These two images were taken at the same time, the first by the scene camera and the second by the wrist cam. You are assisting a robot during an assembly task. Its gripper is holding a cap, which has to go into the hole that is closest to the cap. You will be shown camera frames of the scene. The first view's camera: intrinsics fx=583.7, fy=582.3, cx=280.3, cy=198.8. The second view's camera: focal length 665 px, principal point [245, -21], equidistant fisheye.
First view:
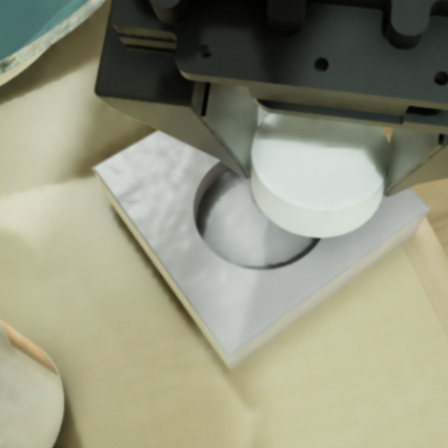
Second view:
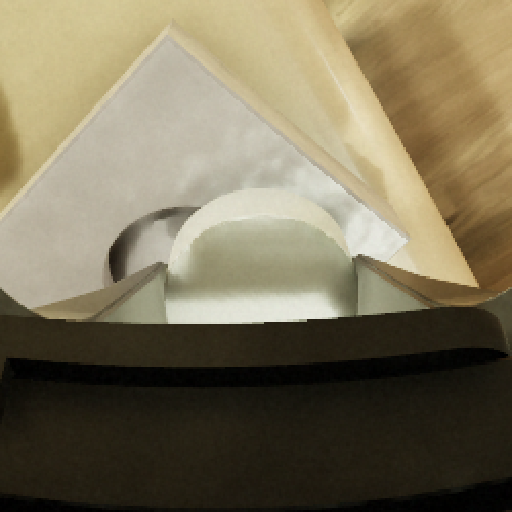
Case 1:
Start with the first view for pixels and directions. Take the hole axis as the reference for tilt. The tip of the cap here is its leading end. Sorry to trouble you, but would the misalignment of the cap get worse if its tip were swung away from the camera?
No
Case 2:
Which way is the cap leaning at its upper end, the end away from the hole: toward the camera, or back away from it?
Back away from it
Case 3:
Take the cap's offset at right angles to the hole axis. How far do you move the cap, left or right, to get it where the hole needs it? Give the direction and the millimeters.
18 mm left
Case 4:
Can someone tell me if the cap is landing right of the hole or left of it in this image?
It's landing right of it.
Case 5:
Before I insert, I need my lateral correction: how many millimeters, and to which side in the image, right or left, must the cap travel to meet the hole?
18 mm, left
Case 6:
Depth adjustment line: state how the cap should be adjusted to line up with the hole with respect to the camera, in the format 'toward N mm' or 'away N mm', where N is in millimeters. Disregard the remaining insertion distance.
toward 8 mm
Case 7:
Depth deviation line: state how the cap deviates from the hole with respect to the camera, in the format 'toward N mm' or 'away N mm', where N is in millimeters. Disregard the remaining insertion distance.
away 8 mm
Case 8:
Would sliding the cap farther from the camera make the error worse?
Yes
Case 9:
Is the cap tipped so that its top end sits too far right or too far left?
left
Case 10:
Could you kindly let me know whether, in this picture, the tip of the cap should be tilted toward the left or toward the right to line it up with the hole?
The tip should be tilted toward the left.
